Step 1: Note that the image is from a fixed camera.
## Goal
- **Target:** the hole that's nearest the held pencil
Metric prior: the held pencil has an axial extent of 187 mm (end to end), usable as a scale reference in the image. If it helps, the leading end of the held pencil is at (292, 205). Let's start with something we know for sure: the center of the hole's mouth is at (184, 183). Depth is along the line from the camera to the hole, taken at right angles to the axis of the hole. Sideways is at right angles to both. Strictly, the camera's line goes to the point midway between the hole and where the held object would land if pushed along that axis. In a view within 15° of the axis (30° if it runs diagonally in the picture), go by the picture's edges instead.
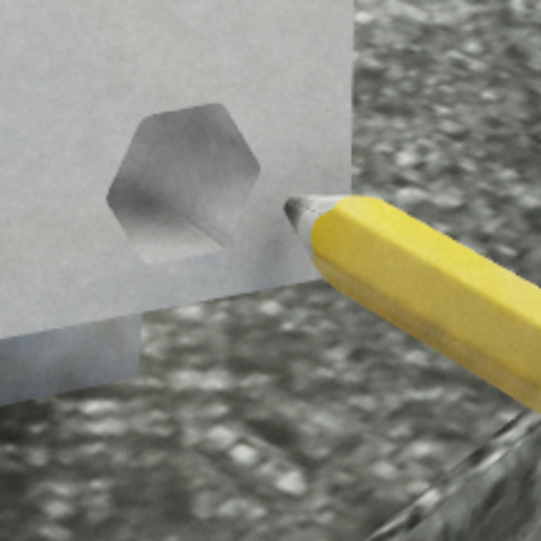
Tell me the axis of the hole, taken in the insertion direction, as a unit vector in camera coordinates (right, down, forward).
[-0.40, -0.31, 0.86]
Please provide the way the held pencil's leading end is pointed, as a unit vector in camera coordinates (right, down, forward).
[-0.38, -0.24, 0.90]
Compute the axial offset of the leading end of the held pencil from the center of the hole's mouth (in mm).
2.1
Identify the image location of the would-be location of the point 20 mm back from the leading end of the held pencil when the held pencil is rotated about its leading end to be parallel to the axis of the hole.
(415, 292)
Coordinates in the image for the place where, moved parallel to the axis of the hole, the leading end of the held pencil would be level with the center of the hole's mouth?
(280, 197)
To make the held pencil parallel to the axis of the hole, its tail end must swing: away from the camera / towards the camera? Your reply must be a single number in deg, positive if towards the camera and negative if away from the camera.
-4
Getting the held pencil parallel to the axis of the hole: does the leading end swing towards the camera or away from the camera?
towards
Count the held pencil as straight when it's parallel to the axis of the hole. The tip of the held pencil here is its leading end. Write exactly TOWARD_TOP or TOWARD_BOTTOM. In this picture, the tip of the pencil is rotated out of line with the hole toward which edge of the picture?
TOWARD_BOTTOM
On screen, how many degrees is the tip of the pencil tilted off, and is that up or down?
2°, down
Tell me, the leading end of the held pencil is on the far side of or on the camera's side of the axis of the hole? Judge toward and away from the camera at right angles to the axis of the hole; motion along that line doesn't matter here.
far side
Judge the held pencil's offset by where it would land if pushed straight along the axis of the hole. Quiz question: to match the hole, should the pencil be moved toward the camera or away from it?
Toward it
